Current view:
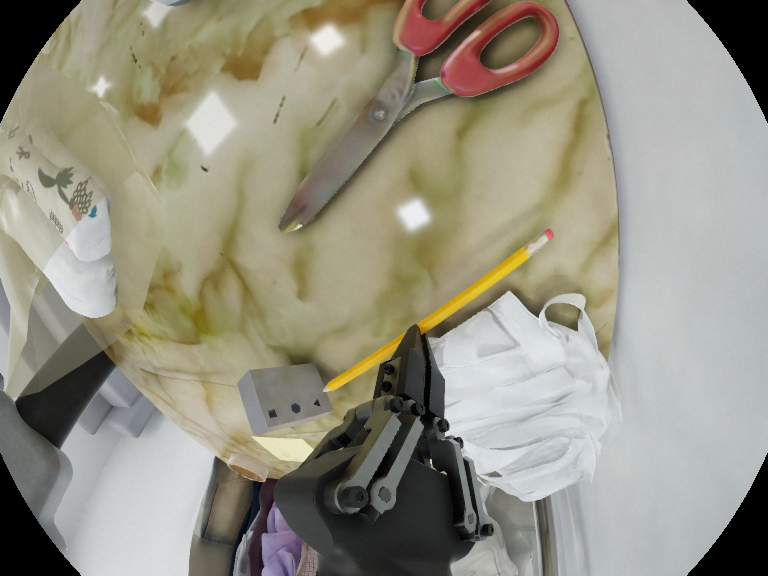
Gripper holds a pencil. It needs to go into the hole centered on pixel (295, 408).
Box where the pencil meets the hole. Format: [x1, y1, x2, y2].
[250, 350, 350, 450]
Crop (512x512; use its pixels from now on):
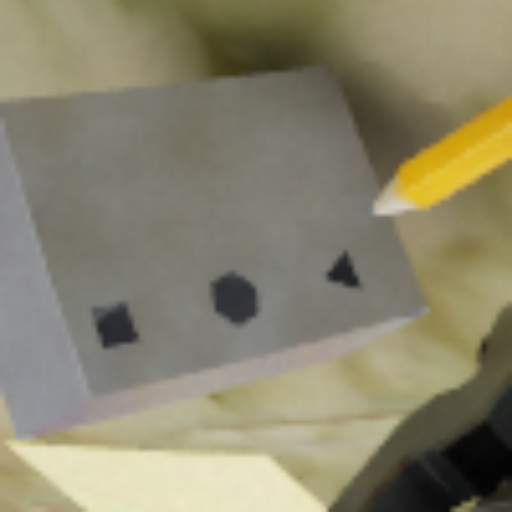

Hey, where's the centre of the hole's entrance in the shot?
x=235, y=298

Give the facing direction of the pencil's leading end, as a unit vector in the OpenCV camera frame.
[-0.74, 0.58, 0.35]

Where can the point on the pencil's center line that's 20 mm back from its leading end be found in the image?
x=458, y=159

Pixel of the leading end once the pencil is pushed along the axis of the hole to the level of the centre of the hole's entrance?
x=277, y=272

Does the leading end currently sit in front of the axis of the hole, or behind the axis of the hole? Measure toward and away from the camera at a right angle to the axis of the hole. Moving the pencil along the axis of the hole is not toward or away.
behind

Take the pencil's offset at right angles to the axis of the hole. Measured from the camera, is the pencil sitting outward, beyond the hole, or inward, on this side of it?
Outward

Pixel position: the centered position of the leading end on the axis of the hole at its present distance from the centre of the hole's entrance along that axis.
x=325, y=241

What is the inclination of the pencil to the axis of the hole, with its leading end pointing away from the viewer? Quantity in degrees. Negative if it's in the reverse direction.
-8

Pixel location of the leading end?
x=369, y=214
